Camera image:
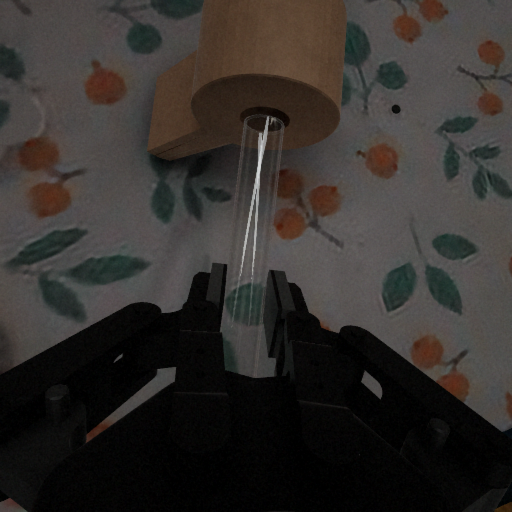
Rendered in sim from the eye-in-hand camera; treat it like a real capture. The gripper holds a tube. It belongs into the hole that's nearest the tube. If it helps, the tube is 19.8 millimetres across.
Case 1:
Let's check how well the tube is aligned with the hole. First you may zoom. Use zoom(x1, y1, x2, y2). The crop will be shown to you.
zoom(160, 40, 370, 250)
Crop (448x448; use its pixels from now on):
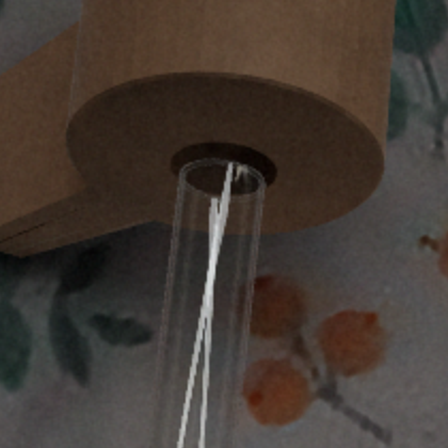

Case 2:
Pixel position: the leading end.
[222, 179]

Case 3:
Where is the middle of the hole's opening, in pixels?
[223, 170]

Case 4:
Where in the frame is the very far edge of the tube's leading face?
[220, 197]

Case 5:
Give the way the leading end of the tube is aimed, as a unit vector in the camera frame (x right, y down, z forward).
[0.11, -0.99, 0.11]

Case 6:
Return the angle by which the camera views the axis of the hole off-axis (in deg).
62.7°

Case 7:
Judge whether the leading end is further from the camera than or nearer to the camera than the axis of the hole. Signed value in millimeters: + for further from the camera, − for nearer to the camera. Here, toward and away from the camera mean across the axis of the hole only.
2

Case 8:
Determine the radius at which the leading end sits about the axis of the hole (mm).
2 mm
